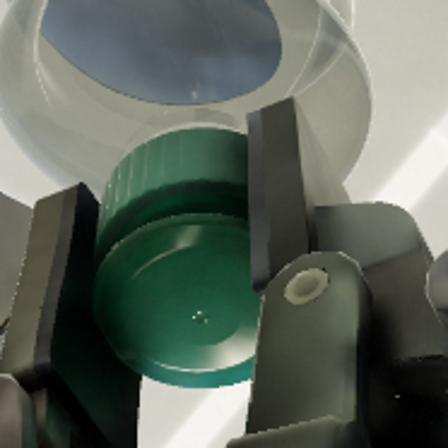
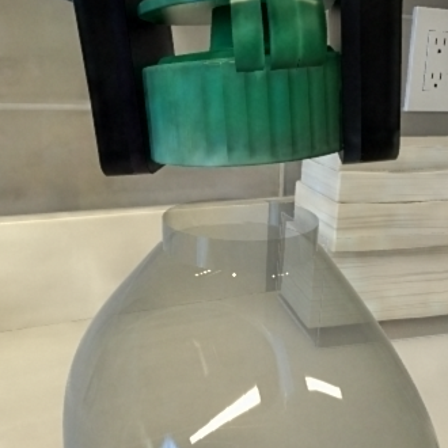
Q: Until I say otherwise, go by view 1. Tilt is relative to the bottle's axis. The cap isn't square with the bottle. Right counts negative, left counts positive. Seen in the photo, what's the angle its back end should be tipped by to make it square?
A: -5.0°

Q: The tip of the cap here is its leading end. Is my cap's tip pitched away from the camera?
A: No.

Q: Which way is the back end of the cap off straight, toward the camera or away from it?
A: Away from the camera, by 3.3°.

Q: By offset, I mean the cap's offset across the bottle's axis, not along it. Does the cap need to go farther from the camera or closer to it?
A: Farther from the camera, by 2.0 mm.
